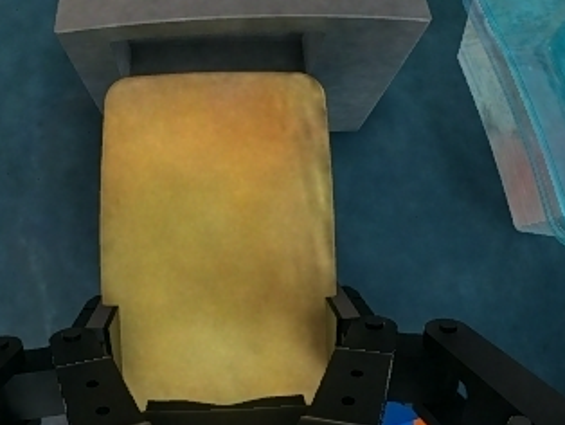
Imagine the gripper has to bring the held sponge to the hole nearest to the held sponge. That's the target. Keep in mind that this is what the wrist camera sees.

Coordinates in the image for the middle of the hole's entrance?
[217, 61]
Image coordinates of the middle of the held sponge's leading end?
[212, 90]
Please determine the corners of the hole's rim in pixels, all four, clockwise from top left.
[107, 41], [325, 31], [309, 81], [127, 90]
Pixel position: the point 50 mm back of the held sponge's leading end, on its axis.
[217, 235]
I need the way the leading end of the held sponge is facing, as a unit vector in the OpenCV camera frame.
[-0.04, -0.99, 0.15]
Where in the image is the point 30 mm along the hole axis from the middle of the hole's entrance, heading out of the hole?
[222, 138]
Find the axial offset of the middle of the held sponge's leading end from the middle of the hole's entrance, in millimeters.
11.6 mm
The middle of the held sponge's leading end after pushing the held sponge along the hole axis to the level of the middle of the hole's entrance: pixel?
[211, 61]
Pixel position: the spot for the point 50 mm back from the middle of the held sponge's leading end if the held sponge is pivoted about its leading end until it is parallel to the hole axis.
[220, 233]
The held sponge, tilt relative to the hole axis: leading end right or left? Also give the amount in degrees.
right, 1 deg
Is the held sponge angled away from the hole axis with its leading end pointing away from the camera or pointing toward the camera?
toward
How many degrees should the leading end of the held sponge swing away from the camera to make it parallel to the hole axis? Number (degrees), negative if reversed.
5
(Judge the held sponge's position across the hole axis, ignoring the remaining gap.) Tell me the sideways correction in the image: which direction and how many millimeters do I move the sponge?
Right, 2.2 mm
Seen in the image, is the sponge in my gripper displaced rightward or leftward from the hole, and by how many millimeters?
Leftward, 2.2 mm
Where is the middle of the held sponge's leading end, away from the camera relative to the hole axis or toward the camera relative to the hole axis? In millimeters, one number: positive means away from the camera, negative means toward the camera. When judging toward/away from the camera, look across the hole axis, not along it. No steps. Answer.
0.2
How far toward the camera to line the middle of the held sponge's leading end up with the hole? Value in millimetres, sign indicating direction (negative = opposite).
0.2
